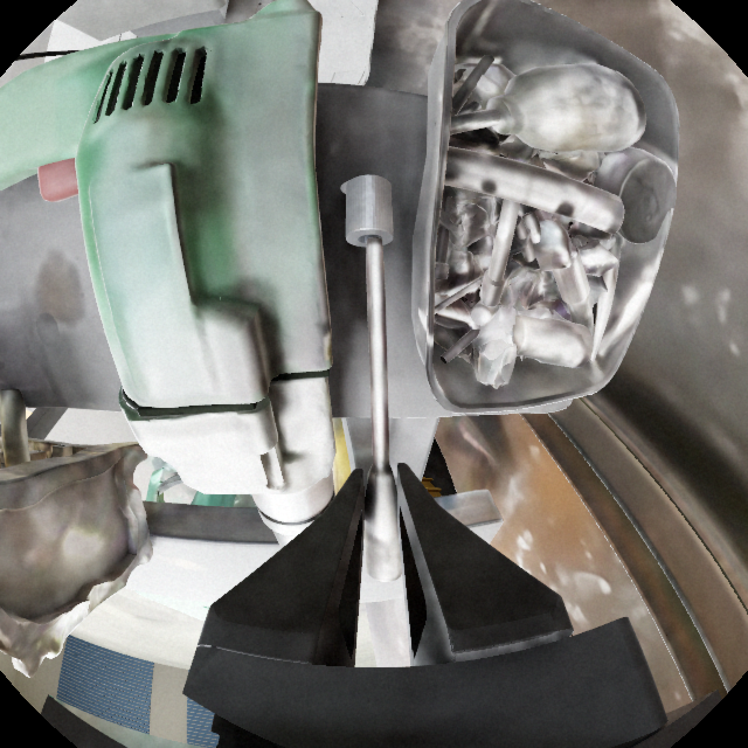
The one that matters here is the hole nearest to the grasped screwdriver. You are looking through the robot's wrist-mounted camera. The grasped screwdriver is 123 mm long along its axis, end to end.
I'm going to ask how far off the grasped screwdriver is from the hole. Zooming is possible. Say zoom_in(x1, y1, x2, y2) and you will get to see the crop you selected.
zoom_in(310, 210, 430, 330)
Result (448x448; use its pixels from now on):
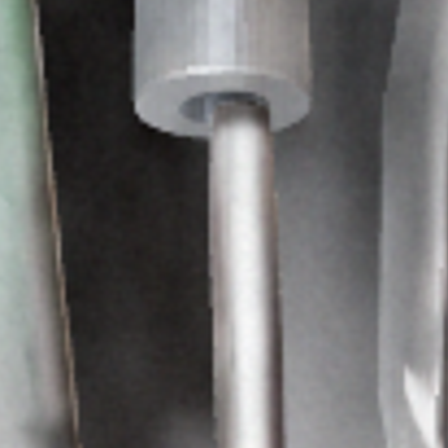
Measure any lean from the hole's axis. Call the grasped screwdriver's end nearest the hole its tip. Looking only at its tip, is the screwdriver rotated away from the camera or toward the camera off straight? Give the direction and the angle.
Toward the camera, 8°
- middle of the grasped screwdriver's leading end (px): (240, 105)
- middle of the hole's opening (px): (223, 107)
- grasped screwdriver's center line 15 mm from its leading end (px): (245, 278)
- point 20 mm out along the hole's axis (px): (227, 331)
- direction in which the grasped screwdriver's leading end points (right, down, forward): [-0.03, -0.99, -0.15]
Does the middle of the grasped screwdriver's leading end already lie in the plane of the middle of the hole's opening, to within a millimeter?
yes
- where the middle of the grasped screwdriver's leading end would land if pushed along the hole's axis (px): (240, 98)
